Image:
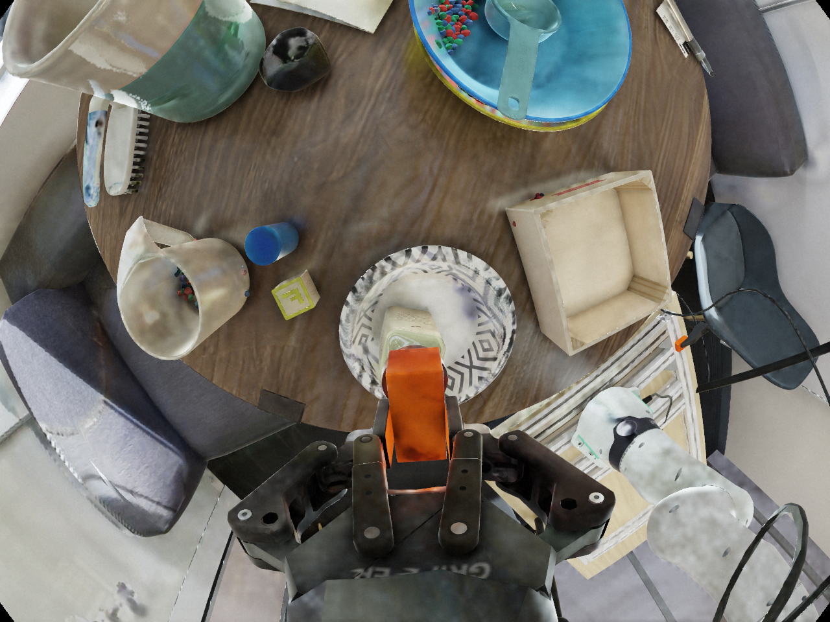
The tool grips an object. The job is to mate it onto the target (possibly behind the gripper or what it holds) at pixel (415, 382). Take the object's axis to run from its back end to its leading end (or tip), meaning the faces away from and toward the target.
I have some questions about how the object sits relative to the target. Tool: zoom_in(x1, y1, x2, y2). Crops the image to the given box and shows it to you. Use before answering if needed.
zoom_in(340, 310, 480, 450)
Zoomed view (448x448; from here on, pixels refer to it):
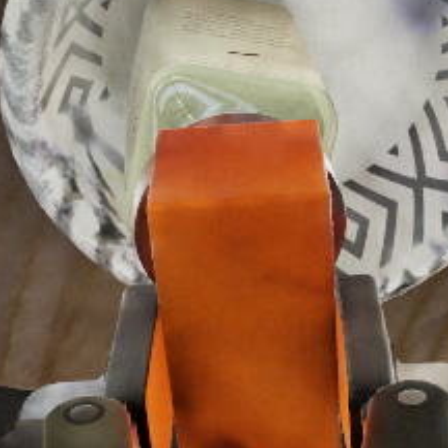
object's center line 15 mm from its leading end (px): (250, 308)
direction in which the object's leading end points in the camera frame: [-0.01, -0.31, 0.95]
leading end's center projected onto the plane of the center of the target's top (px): (239, 219)
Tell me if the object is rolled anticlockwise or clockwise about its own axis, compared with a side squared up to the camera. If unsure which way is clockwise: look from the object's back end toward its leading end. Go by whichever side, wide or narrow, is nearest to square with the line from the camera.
anticlockwise
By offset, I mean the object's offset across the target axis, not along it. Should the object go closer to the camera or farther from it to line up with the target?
Farther
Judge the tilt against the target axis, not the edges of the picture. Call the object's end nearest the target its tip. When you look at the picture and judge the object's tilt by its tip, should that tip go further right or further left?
The tip should go further left.
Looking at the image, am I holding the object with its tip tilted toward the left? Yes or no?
No
